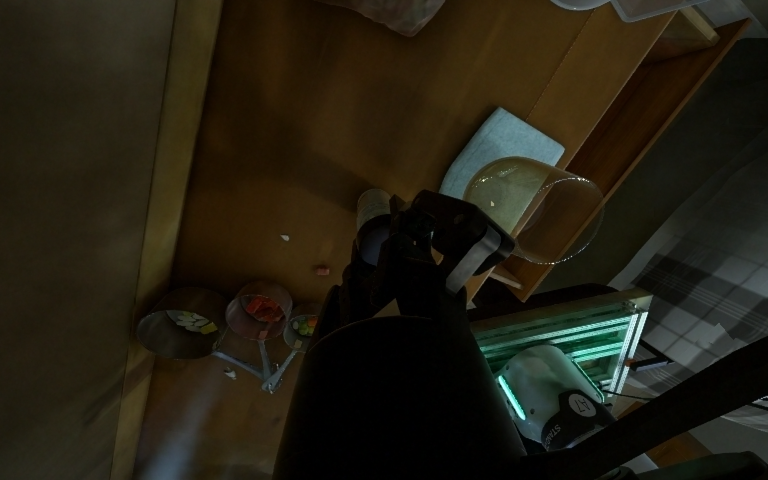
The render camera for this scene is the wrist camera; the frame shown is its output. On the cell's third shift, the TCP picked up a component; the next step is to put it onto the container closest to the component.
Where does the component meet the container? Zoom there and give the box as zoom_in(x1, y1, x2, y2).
zoom_in(330, 190, 440, 300)
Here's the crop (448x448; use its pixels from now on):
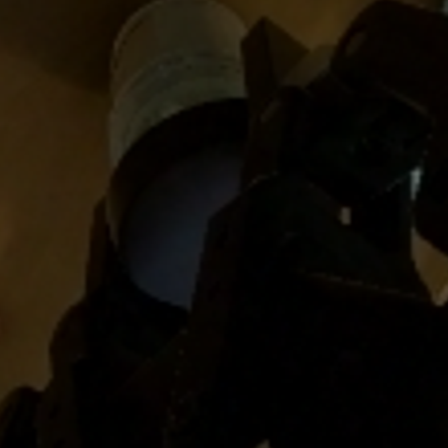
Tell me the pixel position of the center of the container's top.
(208, 167)
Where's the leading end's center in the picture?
(217, 189)
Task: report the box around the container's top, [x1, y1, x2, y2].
[117, 79, 297, 249]
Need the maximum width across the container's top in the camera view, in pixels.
185
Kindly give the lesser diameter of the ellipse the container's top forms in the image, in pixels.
169
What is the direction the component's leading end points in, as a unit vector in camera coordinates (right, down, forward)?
[-0.26, -0.66, 0.70]
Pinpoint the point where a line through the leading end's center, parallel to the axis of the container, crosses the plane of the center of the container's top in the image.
(210, 164)
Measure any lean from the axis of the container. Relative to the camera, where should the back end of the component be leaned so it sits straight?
Toward the camera
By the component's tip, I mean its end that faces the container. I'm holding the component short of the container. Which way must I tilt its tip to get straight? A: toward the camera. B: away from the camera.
B
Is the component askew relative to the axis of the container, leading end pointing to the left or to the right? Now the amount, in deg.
5.3° left
